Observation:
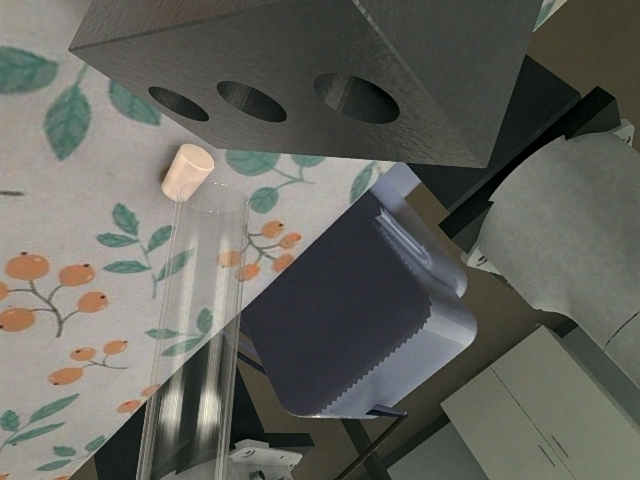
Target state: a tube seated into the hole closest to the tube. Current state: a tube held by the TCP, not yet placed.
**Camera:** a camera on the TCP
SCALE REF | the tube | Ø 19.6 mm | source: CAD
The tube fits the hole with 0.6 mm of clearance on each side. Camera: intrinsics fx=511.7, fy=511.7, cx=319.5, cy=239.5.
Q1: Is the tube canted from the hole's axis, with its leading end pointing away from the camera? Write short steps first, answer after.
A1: If it were straight, the tube would be seen about 81° from end-on
It's seen about 65° from end-on
Its tail end leans 81 - 65 = 16° towards the camera, so its leading end points away from the camera
Answer: Yes
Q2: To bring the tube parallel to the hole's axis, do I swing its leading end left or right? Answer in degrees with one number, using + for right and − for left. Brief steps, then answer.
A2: Leading end at (214,197)
50 mm back along its center line: (192,387)
If it were straight, that would be at (137,373)
The difference has a component of 52.8 px right
At about 4.12 px/mm, that's 52.8 / 4.12 = 12.8 mm
Its tail end leans asin(12.8 / 50) = 15° that way, so its leading end points left
Answer: 15
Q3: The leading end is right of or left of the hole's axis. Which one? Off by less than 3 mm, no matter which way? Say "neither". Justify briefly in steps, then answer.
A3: Leading end at (214,197), hole at (251,102)
Gap along the axis ≈ 27.8 mm
Pushed straight in, it lands at (253,107)
Its miss has a component of 2.8 px right
Scale that way ≈ 3.69 px/mm
Offset = 2.8 / 3.69 = 0.8 mm
Answer: neither
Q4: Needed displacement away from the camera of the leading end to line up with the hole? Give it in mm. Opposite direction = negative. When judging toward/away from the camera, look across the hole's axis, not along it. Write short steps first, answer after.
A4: Leading end at (214,197), hole at (251,102)
Gap along the axis ≈ 27.8 mm
Pushed straight in, it lands at (253,107)
Its miss has a component of 3.6 px away from the camera
Scale that way ≈ 1.25 px/mm
Offset = 3.6 / 1.25 = 2.9 mm
Answer: -2.9
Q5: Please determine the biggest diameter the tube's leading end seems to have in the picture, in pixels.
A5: 74 px
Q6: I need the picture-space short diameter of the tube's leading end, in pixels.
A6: 30 px
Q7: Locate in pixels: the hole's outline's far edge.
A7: (247,114)
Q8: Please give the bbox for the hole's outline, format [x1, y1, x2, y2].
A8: [216, 80, 286, 122]
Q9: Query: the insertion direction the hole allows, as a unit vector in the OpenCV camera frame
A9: [0.36, -0.92, 0.16]
